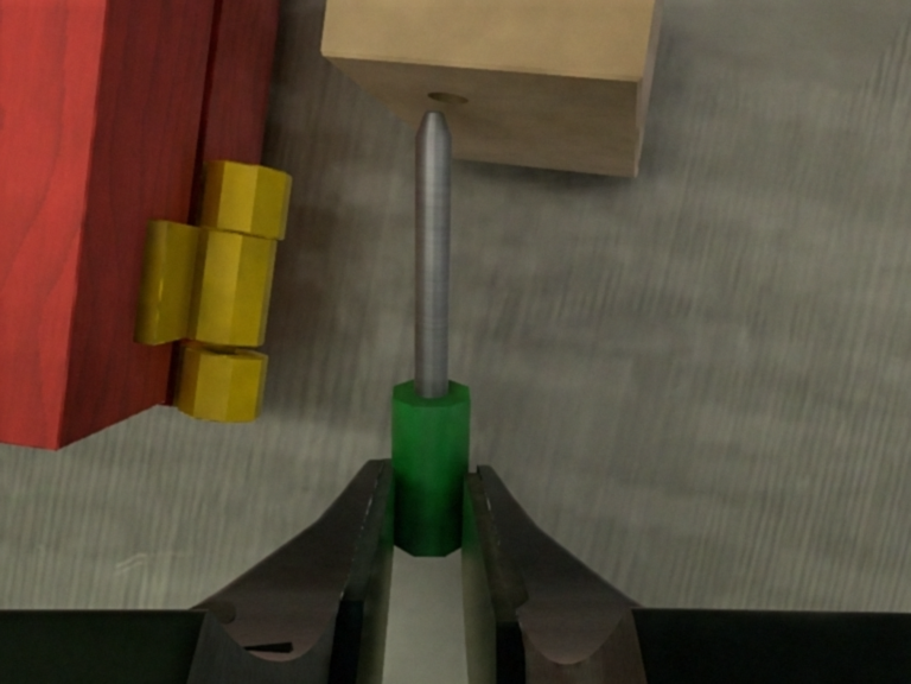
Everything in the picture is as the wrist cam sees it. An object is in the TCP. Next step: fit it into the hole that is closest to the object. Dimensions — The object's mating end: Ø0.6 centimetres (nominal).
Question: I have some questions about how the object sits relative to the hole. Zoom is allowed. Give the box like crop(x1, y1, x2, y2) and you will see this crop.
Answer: crop(360, 60, 610, 310)
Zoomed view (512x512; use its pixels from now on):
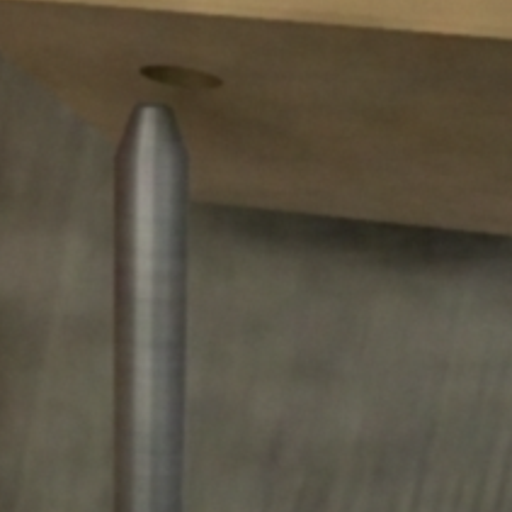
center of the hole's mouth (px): [181, 77]
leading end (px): [152, 103]
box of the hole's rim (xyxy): [138, 65, 223, 88]
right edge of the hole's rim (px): [223, 83]
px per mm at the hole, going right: 12.8
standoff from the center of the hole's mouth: 2.4 mm
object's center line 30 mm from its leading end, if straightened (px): [101, 485]
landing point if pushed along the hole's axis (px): [156, 71]

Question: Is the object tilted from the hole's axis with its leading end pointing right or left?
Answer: left

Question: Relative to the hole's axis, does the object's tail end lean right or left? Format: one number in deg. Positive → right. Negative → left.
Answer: 7

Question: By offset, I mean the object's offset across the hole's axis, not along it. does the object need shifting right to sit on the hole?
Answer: yes

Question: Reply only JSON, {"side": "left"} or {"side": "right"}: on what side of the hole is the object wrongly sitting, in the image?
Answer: {"side": "left"}

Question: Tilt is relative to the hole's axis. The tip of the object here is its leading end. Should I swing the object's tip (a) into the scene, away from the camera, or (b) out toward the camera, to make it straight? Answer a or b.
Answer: a
